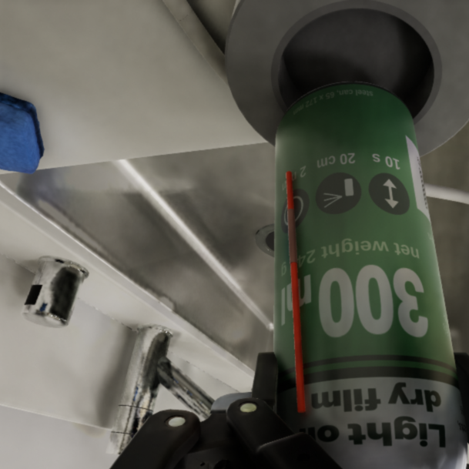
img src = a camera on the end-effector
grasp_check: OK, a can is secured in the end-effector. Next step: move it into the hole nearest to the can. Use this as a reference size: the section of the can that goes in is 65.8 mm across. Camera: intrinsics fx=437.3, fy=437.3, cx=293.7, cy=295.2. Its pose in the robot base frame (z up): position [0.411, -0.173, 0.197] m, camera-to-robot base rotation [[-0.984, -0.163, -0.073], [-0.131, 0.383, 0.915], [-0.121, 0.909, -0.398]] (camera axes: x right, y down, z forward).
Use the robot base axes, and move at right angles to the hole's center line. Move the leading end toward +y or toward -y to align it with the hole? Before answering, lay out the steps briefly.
Move to the right ≈ 2.6 mm, along [-0.99, -0.17, 0.00]
Move away from the viewer ≈ -25.4 mm, along [-0.17, 0.99, 0.00]
y: 2.6 × -0.17 + -25.4 × 0.99 = -25.6 mm
Final answer: -y

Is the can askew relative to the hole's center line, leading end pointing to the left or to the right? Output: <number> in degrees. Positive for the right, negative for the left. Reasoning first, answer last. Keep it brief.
Leading end at (343,136)
50 mm back along its center line: (350,222)
If it were straight, that would be at (334,223)
The difference has a component of 15.5 px to the right
At about 2.29 px/mm, that's 15.5 / 2.29 = 6.8 mm
Its back end leans asin(6.8 / 50) = 8° that way, so its leading end points to the left
Final answer: -8

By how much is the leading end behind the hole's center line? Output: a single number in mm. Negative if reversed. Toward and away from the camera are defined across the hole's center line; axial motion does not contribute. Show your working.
Leading end at (343,136), hole at (353,85)
Gap along the axis ≈ 5.2 mm
Pushed straight in, it lands at (344,128)
Its miss has a component of 43.9 px away from the viewer
Scale that way ≈ 1.73 px/mm
Offset = 43.9 / 1.73 = 25.4 mm
Final answer: 25.4

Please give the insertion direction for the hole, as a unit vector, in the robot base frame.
[0.00, 0.00, -1.00]

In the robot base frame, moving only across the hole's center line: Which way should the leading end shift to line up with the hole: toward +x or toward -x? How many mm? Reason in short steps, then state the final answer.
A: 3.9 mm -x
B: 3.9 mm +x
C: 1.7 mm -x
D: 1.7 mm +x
Move to the right ≈ 2.6 mm, along [-0.99, -0.17, 0.00]
Move away from the viewer ≈ -25.4 mm, along [-0.17, 0.99, 0.00]
x: 2.6 × -0.99 + -25.4 × -0.17 = 1.7 mm
Final answer: D

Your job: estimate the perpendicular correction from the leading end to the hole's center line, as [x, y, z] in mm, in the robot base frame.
[1.7, -25.5, 0.0]

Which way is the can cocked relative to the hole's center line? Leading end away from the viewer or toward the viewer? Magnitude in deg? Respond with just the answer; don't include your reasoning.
away, 1 degree

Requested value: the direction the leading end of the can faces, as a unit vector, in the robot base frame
[0.13, 0.05, -0.99]

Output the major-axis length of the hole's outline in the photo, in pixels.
156 px

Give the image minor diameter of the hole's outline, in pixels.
132 px

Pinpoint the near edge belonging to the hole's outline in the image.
(361,8)

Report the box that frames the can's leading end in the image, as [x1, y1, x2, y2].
[277, 78, 411, 180]

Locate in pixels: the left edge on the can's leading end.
(277,139)

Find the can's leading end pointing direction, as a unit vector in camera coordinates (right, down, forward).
[-0.01, -0.90, 0.43]
